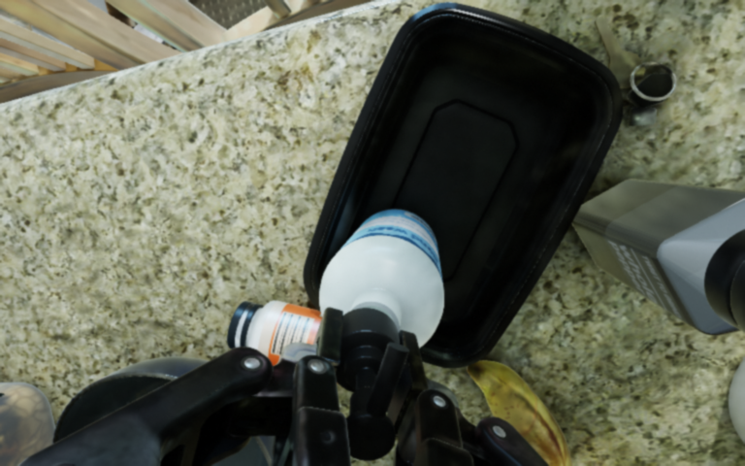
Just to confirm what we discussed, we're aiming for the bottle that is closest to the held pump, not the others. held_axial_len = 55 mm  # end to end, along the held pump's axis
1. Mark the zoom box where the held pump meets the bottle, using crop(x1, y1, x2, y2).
crop(230, 216, 480, 466)
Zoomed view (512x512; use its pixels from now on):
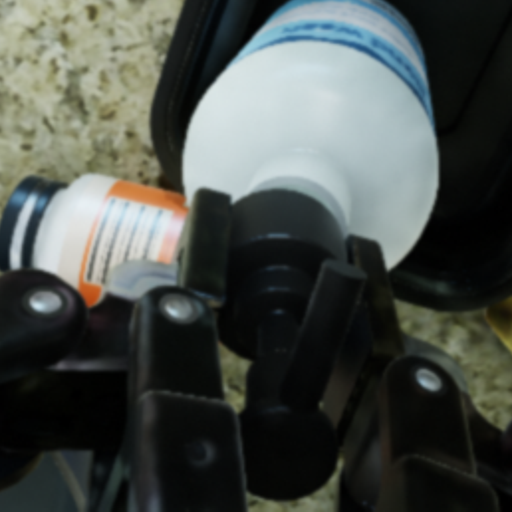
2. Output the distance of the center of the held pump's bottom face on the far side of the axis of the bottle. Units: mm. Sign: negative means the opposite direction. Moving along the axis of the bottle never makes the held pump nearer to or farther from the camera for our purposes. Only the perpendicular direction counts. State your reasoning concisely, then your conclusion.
Leading end at (277, 248), bottle at (291, 228)
Gap along the axis ≈ 9.0 mm
Pushed straight on, it lands at (283, 229)
Its miss has a component of 3.5 px away from the camera
Scale that way ≈ 4.3 px/mm
Offset = 3.5 / 4.3 = 0.8 mm
So: 0.8
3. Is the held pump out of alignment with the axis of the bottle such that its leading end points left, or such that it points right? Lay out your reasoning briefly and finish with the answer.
Leading end at (277, 248)
50 mm back along its center line: (281, 433)
If it were straight, that would be at (229, 402)
The difference has a component of 58.7 px right
At about 6.94 px/mm, that's 58.7 / 6.94 = 8.5 mm
Its rear end leans asin(8.5 / 50) = 10° that way, so its leading end points left
So: left
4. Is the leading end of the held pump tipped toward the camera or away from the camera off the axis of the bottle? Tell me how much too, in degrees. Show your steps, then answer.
If it were straight, the held pump would be seen about 27° from end-on
It's seen about 31° from end-on
Its rear end leans 31 - 27 = 4° away from the camera, so its leading end points toward the camera
So: toward, 4 degrees
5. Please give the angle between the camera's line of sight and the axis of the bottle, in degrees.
25 degrees
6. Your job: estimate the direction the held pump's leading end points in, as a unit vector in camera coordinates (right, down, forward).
[-0.03, -0.28, 0.96]
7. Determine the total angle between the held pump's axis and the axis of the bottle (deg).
10 degrees
